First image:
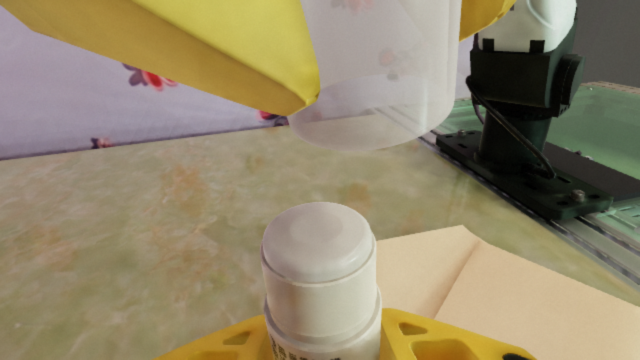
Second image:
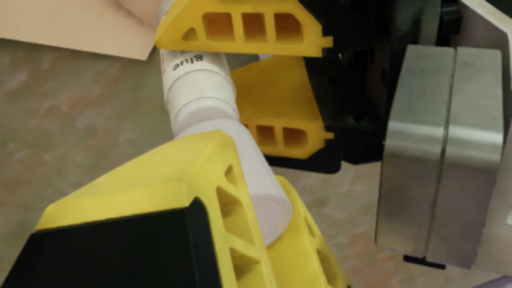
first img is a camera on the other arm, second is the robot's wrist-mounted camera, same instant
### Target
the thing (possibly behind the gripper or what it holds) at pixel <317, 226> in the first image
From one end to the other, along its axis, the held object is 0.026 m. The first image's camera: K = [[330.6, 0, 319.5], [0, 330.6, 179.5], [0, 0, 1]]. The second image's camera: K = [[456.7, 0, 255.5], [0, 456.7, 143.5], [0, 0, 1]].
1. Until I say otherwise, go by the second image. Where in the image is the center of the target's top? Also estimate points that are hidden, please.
x=207, y=131

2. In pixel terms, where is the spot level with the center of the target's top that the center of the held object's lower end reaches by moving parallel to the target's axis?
x=200, y=108

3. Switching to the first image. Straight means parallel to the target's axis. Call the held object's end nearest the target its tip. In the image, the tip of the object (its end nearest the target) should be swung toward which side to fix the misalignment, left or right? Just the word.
left

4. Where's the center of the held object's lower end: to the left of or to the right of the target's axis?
Right

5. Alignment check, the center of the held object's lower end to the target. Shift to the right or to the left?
Left

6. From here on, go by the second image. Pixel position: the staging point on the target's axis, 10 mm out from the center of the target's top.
x=210, y=150

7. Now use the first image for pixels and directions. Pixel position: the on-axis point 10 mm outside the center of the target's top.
x=314, y=179

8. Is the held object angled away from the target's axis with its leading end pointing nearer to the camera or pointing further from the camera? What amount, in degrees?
Further, 11.1 degrees

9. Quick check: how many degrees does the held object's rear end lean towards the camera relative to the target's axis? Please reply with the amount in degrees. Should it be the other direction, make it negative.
11.1

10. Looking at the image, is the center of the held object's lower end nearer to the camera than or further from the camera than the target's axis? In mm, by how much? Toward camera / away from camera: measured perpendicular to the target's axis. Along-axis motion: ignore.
Further, 1 mm

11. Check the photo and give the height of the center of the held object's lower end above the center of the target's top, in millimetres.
22 mm

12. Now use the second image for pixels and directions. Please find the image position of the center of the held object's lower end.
x=208, y=154

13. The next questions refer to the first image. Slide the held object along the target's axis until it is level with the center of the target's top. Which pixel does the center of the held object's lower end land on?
x=365, y=222

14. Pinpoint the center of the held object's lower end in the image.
x=367, y=105

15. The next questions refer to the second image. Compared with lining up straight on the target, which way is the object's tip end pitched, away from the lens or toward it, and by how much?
Toward the lens, 8.2°

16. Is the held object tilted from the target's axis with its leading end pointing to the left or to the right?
Left

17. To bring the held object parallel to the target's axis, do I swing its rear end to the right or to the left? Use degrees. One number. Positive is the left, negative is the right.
10.9
